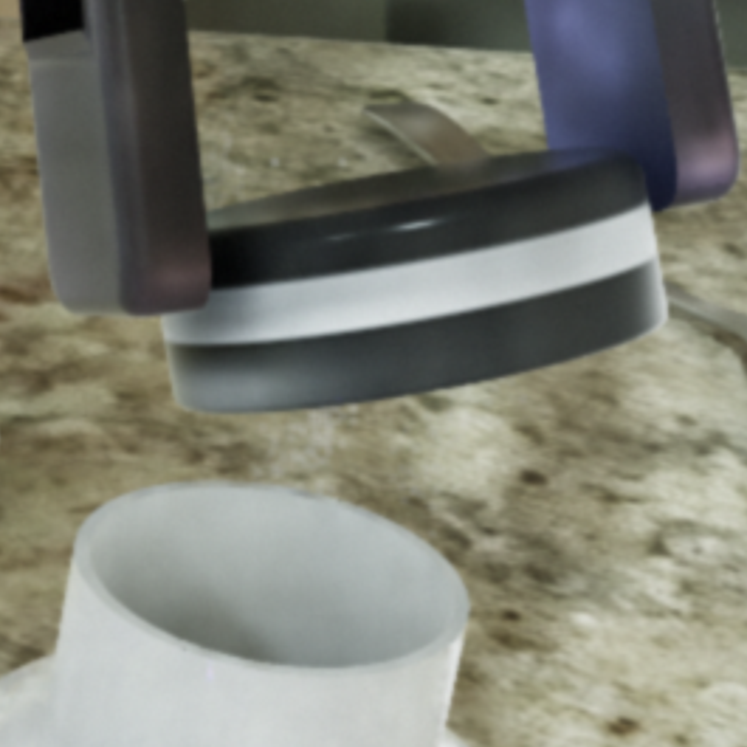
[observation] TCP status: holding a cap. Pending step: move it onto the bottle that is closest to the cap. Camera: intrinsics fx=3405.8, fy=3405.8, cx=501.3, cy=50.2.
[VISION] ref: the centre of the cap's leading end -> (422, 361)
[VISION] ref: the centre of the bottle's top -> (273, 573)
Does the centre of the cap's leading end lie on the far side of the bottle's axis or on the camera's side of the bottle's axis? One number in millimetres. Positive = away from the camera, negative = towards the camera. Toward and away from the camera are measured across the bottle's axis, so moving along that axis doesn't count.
10.4
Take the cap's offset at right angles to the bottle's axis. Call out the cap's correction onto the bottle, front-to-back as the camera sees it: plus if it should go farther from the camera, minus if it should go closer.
-10.4 mm
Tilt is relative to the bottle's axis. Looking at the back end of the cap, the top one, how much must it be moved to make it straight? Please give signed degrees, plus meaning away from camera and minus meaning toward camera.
-16.0°
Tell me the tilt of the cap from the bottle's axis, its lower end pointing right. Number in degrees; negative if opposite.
21.0
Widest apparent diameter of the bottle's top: 401 px
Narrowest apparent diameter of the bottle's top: 184 px
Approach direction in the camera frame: [-0.19, 0.93, 0.31]
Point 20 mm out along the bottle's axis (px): (317, 344)
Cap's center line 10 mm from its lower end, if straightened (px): (446, 247)
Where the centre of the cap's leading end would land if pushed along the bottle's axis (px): (386, 536)
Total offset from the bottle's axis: 13.3 mm
